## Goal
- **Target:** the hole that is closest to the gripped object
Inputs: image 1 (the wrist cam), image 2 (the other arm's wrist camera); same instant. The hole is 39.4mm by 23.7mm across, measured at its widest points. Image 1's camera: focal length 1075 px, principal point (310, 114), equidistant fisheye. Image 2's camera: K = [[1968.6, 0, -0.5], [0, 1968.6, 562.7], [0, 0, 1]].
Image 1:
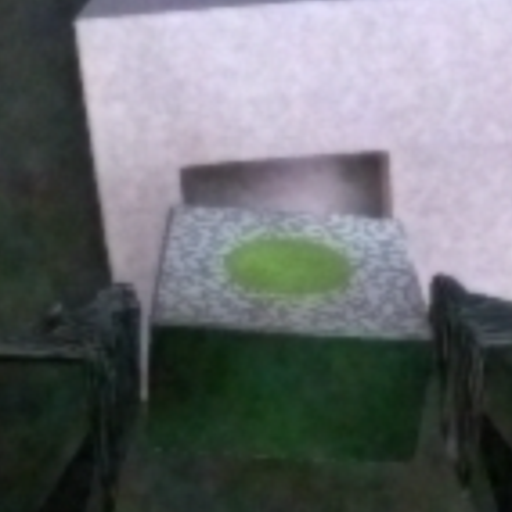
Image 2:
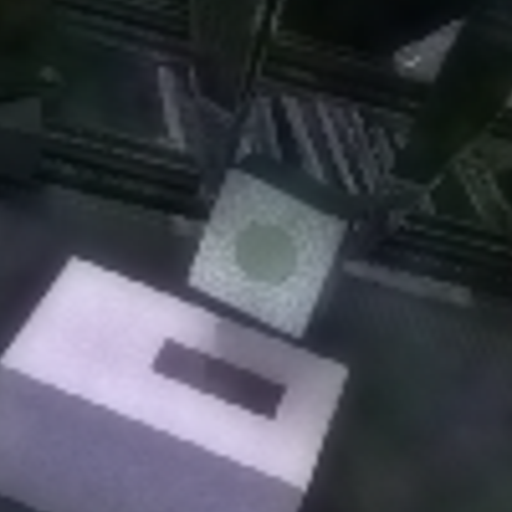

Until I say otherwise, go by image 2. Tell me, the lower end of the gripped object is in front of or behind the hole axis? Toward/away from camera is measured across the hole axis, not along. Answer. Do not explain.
in front
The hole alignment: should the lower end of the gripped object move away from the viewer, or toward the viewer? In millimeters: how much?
3.6 mm away
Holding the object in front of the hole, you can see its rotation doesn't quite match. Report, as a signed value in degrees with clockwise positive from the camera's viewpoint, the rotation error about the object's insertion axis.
+9 degrees
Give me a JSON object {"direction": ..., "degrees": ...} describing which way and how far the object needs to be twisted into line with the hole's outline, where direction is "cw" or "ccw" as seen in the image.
{"direction": "ccw", "degrees": 9}
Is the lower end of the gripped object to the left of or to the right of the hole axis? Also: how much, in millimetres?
1.3 mm right
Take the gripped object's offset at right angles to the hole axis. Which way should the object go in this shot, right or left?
It should go left.
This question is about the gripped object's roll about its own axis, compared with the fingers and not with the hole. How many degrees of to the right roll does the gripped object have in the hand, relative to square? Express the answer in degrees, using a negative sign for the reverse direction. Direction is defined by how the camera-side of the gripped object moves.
-4
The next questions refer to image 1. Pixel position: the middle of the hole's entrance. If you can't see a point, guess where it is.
(288, 215)
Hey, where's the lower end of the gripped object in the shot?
(281, 267)
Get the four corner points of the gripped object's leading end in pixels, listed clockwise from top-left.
(169, 202), (401, 216), (386, 327), (166, 314)
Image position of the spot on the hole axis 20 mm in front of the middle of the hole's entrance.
(290, 261)
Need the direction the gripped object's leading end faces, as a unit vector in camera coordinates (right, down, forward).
[-0.04, -0.34, 0.94]
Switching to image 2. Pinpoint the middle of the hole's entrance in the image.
(218, 378)
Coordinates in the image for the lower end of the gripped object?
(254, 302)
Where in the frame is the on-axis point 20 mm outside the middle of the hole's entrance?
(241, 321)
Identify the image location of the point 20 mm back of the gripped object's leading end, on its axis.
(278, 241)
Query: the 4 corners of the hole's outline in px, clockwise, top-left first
(166, 337), (286, 386), (273, 420), (148, 369)
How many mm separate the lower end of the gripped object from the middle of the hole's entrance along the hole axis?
29.0 mm
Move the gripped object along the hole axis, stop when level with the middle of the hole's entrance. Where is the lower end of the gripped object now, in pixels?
(220, 385)
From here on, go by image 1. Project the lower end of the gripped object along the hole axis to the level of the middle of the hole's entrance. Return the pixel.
(279, 198)
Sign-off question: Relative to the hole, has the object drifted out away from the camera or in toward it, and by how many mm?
In toward the camera, 3.5 mm
